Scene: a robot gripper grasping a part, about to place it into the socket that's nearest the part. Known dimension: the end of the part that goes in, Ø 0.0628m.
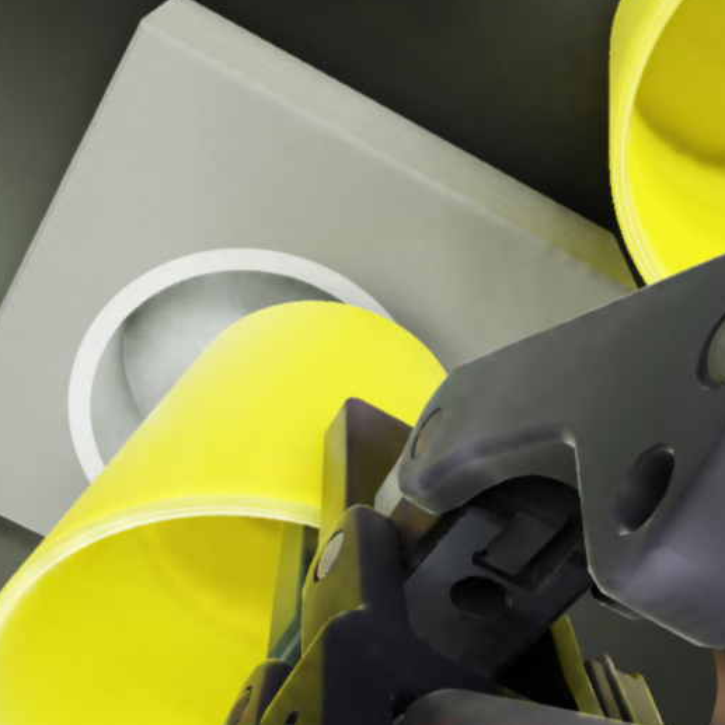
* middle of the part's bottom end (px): [321, 423]
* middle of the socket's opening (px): [249, 419]
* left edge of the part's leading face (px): [185, 391]
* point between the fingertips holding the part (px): [386, 486]
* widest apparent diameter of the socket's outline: 320 px
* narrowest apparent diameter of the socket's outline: 284 px
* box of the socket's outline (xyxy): [91, 269, 408, 557]
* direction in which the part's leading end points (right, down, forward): [0.07, -0.38, 0.92]
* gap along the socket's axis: 3.9 mm
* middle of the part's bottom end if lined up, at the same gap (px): [246, 428]
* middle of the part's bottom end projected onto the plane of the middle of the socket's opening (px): [323, 414]
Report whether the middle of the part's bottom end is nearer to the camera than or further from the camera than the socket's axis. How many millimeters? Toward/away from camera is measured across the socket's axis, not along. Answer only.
nearer, 4.6 mm
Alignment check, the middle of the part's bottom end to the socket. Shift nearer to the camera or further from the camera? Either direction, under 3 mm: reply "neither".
further
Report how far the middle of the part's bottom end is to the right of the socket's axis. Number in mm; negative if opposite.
14.2
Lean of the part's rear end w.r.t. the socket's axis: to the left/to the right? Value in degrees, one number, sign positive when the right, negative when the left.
-2
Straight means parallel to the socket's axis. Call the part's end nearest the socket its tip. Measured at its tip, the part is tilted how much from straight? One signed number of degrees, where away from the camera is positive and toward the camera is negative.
-4°
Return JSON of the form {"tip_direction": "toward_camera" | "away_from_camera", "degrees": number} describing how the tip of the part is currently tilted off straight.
{"tip_direction": "toward_camera", "degrees": 4}
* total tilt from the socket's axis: 4°
